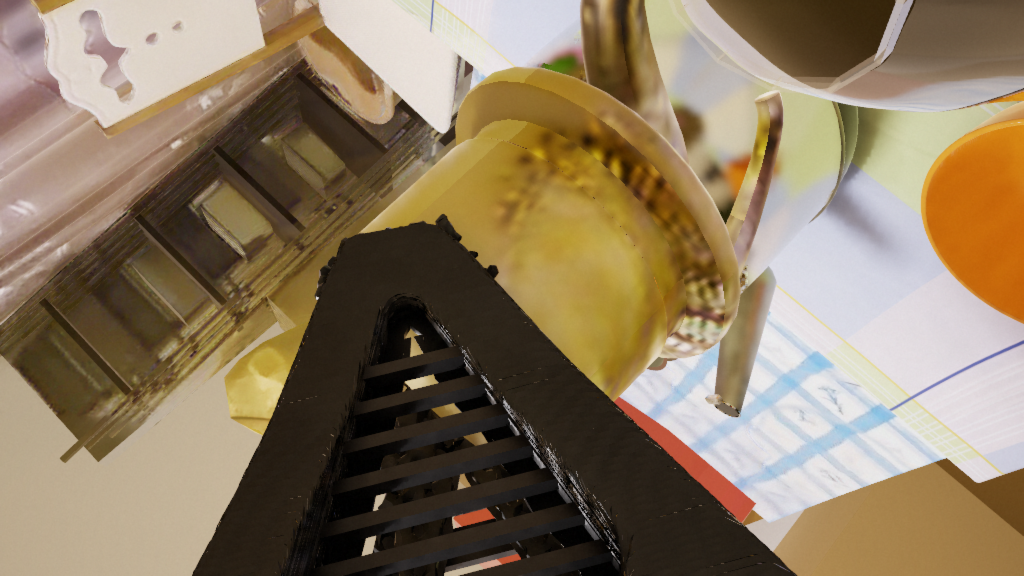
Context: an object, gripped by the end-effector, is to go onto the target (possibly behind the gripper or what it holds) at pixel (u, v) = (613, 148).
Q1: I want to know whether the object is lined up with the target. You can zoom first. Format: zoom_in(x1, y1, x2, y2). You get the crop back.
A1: zoom_in(400, 0, 920, 520)
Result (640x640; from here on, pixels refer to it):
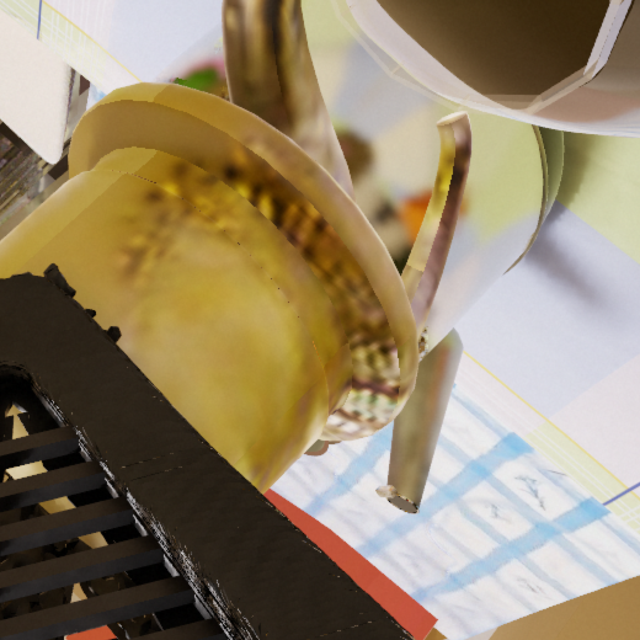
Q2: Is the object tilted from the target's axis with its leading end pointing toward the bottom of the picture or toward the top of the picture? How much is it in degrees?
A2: 0°
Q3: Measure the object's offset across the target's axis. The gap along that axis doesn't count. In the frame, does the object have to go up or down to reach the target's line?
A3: It has to go up in the frame.
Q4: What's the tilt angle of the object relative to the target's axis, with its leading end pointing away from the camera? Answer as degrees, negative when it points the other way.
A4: 1
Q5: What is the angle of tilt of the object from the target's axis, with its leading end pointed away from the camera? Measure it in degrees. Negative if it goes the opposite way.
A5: 1
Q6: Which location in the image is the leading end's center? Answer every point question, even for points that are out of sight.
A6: (245, 259)
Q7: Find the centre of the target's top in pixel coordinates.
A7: (262, 182)
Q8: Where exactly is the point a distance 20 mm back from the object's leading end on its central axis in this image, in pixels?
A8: (157, 343)
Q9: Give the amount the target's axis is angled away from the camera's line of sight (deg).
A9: 58°
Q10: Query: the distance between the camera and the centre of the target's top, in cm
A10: 16.2 cm
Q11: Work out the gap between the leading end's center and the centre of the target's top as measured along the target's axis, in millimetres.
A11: 11.2 mm
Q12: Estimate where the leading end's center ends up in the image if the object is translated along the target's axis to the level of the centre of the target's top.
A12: (291, 215)
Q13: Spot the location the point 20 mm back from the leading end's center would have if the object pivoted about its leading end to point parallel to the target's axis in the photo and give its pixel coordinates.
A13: (156, 344)
